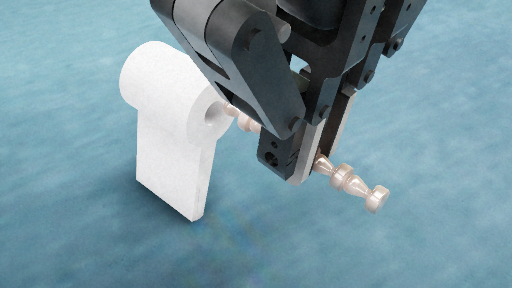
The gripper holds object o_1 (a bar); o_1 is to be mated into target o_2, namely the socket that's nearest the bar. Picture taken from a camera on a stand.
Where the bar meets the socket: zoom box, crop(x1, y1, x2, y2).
crop(180, 50, 280, 150)
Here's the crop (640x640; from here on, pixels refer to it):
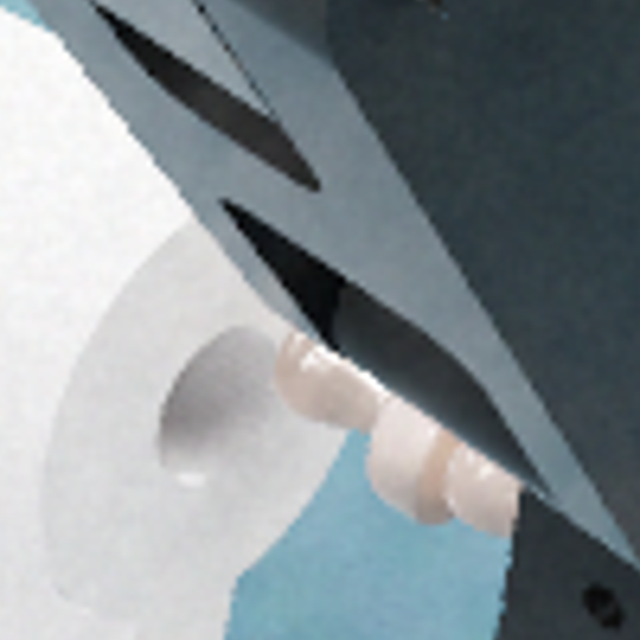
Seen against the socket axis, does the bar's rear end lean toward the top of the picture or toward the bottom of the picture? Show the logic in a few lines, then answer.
Leading end at [296, 349]
20 mm back along its center line: [514, 487]
If it were straight, that would be at [516, 474]
The difference has a component of 12.3 px toward the bottom of the picture
At about 14.99 px/mm, that's 12.3 / 14.99 = 0.8 mm
Its rear end leans asin(0.8 / 20) = 2° that way, so its leading end points toward the top of the picture
Answer: down
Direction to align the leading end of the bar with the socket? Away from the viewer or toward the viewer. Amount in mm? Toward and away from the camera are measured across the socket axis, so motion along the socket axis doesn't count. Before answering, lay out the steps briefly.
Leading end at [296, 349], socket at [218, 405]
Gap along the axis ≈ 1.2 mm
Pushed straight in, it lands at [283, 342]
Its miss has a component of 24.8 px away from the viewer
Scale that way ≈ 8.05 px/mm
Offset = 24.8 / 8.05 = 3.1 mm
Answer: 3.1 mm toward
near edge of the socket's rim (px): [174, 380]
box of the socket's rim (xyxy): [156, 325, 279, 483]
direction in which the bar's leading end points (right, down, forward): [-0.76, -0.50, 0.43]
